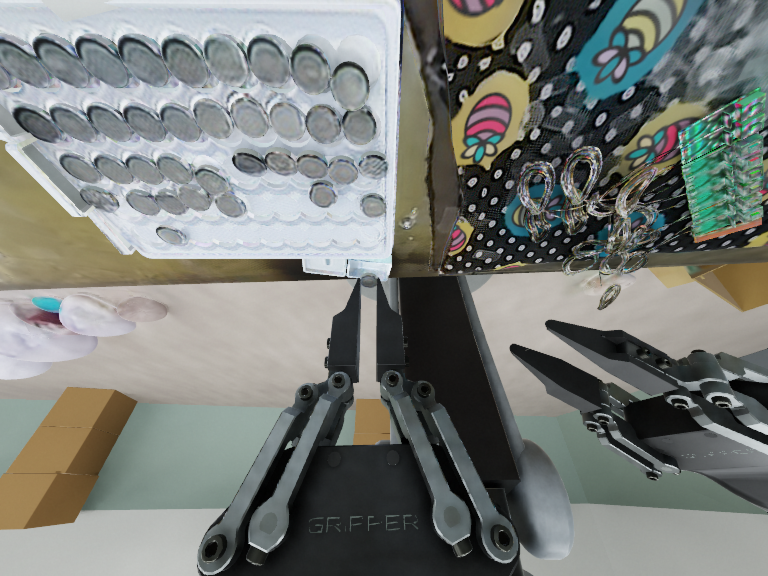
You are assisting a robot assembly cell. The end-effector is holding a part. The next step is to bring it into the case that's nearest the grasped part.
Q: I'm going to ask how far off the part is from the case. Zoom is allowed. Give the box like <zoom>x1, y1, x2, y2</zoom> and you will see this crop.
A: <zoom>320, 230, 420, 330</zoom>
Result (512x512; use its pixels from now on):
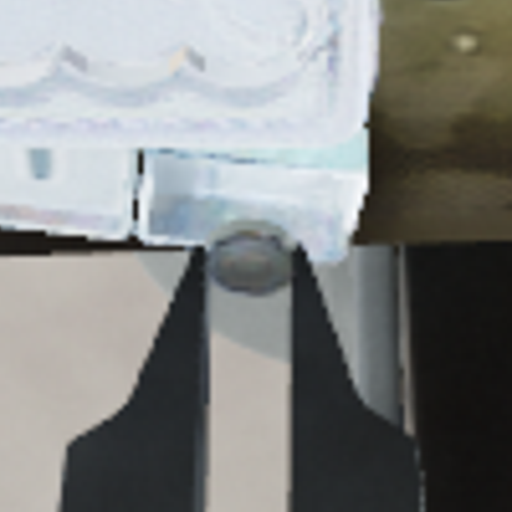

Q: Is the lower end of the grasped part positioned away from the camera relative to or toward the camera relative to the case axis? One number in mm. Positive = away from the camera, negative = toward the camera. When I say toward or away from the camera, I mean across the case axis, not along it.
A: -3.9

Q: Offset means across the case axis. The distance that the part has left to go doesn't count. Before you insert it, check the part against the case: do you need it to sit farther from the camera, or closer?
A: Farther

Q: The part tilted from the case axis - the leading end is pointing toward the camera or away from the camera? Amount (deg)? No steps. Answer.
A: Away, 3.2°

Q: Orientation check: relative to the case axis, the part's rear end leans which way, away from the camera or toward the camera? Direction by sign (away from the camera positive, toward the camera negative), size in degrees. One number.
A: -3.2

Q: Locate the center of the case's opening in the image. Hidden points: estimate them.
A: [249, 208]

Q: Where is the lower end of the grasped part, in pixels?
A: [250, 247]

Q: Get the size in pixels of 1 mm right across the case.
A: 8.0

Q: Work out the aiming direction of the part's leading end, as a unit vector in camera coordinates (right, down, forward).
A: [-0.02, -0.76, 0.65]

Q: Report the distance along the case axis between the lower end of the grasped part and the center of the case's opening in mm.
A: 9.6 mm

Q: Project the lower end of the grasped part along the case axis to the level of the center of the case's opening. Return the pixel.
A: [252, 187]
